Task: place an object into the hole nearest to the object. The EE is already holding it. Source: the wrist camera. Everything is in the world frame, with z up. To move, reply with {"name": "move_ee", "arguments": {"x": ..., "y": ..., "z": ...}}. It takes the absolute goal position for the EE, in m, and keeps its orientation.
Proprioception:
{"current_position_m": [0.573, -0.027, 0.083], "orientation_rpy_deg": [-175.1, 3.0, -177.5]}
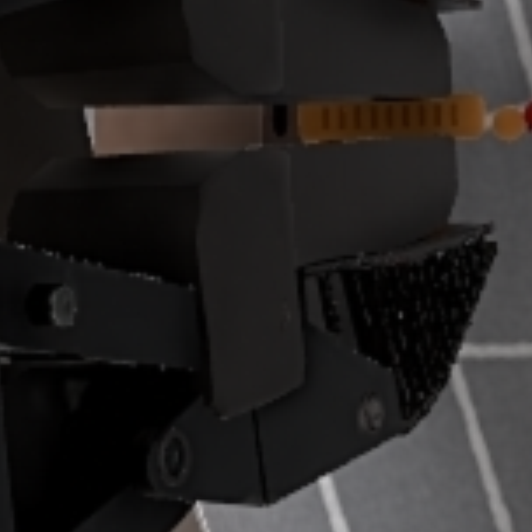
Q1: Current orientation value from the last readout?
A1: [-175.1, 3.0, -177.5]
